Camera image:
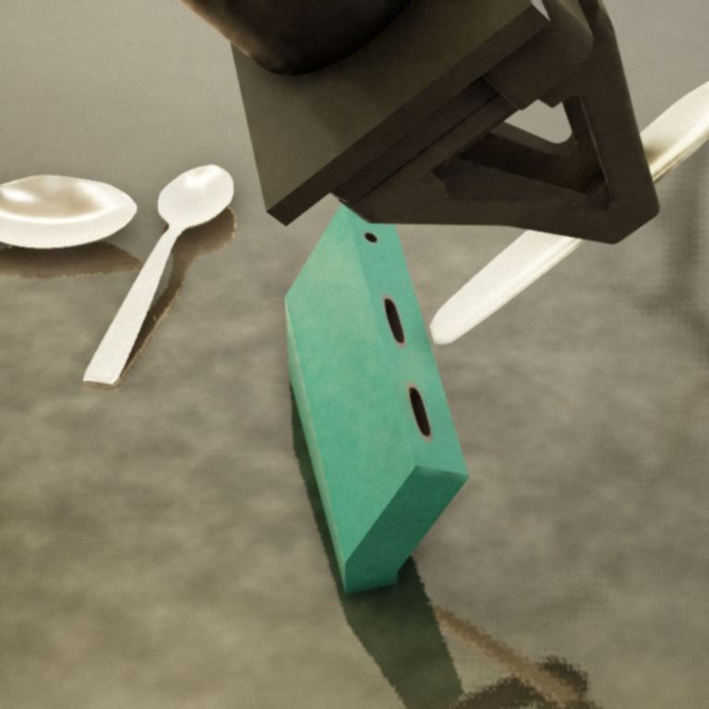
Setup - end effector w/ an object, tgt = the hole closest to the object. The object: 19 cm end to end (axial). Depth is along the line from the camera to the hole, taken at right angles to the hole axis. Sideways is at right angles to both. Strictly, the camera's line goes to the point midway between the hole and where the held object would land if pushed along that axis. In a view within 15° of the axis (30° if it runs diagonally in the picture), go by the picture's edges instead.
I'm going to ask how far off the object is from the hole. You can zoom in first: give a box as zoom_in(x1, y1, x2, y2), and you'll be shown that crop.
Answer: zoom_in(330, 190, 570, 430)
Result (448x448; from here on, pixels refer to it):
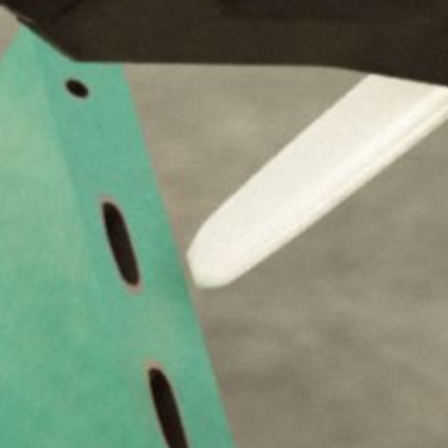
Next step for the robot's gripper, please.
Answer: Swing the object's tail end 15.9° to the left and 14.1° nearer to the camera, pivoting on its leading end. Move the object 1.01 cm to the left. Then slide it straight in.
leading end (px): (191, 272)
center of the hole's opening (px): (120, 243)
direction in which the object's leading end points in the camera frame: [-0.72, 0.58, 0.37]
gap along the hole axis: 0.29 cm
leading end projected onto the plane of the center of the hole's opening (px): (181, 286)
